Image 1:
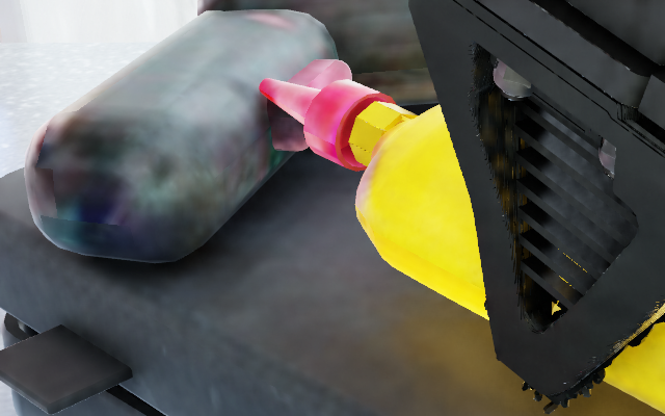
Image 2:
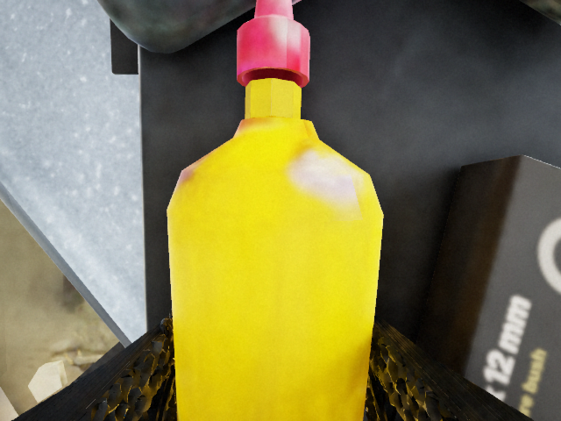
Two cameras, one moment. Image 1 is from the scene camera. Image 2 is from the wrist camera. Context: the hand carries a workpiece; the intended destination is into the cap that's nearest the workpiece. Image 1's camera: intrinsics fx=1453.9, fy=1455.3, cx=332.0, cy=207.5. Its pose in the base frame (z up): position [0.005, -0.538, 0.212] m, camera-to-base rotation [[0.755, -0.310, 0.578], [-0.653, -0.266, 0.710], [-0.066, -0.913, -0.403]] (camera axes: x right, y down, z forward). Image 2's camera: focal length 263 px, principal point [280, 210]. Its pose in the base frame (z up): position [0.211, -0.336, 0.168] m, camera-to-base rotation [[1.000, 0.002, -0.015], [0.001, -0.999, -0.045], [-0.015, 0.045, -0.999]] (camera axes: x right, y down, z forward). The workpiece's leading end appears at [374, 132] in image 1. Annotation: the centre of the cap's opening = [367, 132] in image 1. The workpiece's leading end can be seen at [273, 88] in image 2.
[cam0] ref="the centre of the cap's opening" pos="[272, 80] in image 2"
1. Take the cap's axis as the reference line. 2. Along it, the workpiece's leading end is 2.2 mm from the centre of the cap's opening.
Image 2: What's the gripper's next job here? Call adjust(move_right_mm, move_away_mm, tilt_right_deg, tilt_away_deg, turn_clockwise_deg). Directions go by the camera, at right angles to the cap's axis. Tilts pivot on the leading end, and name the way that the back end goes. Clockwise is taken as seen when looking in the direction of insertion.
adjust(-0.3, 0.6, -1, 0, 0)
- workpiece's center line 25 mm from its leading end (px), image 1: [450, 169]
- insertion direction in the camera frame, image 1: [-0.63, -0.35, 0.70]
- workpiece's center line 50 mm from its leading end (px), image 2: [269, 263]
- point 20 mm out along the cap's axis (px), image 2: [270, 154]
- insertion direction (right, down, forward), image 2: [0.04, -0.99, -0.13]
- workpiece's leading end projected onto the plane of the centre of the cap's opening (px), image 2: [273, 79]
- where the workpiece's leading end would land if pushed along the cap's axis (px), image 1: [368, 129]
